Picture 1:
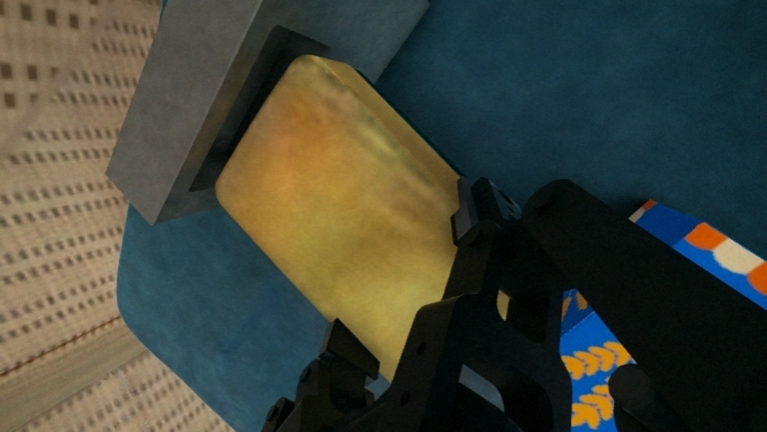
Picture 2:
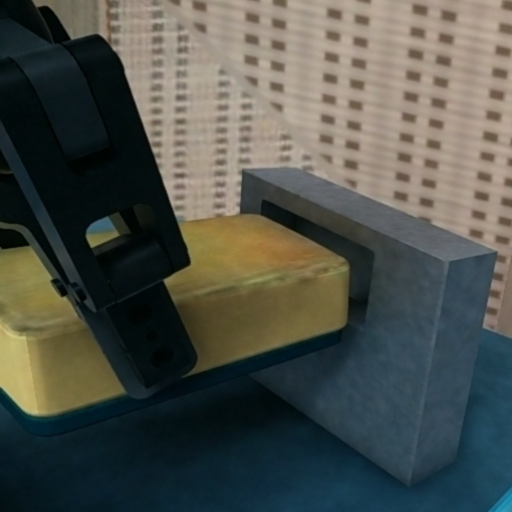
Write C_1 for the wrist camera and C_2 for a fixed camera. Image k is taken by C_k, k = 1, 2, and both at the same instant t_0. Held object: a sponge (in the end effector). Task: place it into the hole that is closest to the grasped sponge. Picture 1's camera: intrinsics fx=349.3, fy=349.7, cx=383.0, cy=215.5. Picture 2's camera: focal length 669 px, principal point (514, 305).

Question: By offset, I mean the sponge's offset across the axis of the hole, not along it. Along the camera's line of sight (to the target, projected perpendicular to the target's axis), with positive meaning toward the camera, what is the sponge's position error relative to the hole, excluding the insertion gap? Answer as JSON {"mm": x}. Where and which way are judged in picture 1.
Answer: {"mm": -2}

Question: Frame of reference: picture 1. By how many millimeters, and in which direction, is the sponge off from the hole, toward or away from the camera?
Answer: 2 mm away from the camera

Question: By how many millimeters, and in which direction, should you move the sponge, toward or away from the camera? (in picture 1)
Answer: 2 mm toward the camera

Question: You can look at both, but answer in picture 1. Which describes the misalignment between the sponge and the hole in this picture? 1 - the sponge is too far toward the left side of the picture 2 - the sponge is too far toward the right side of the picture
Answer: 2

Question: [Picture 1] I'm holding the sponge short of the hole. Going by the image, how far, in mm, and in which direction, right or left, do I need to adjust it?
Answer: 3 mm, left

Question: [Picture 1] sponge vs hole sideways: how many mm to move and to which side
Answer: 3 mm, left

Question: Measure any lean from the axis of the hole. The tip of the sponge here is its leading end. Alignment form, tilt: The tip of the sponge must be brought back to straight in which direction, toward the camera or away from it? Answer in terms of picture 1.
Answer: The tip must be brought back 5° away from the camera.

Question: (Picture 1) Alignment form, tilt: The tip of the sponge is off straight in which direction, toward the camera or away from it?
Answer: The tip is off straight by 5° toward the camera.
